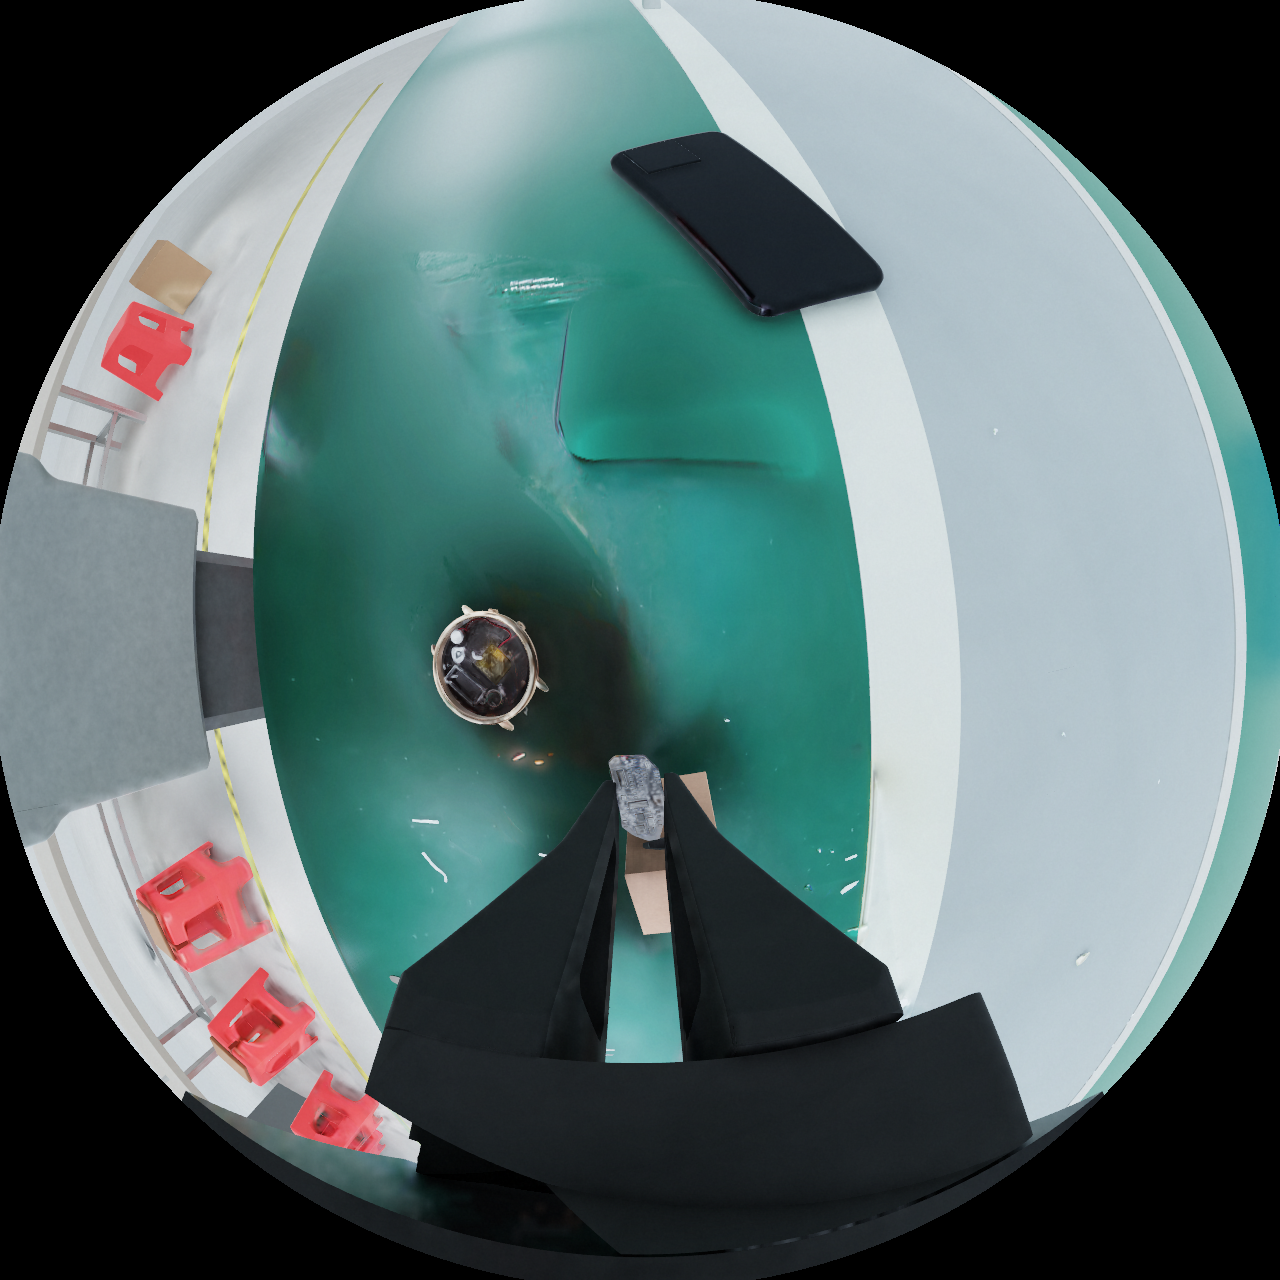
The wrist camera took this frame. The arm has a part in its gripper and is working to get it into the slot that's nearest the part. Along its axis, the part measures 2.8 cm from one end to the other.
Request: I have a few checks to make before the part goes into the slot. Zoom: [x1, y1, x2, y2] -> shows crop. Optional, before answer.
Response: [590, 750, 740, 900]
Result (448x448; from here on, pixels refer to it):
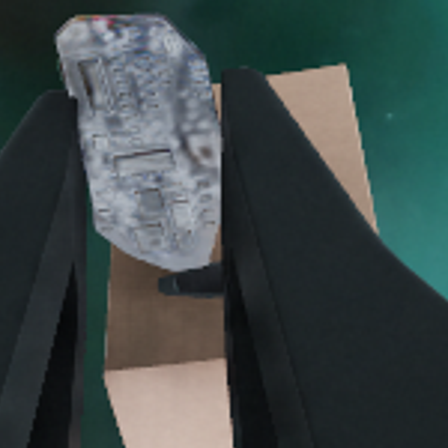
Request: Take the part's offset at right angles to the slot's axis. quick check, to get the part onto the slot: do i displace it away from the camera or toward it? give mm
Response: away from the camera, 1.9 mm
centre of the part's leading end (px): x=183, y=267
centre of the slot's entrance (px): x=252, y=274
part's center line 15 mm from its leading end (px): x=149, y=142
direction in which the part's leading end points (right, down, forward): [0.20, 0.93, 0.30]
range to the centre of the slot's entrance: 12.8 cm
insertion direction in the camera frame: [0.18, 0.94, 0.30]
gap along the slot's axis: 0.0045 m
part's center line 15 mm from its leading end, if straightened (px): x=153, y=142
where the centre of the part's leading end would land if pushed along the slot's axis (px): x=191, y=301
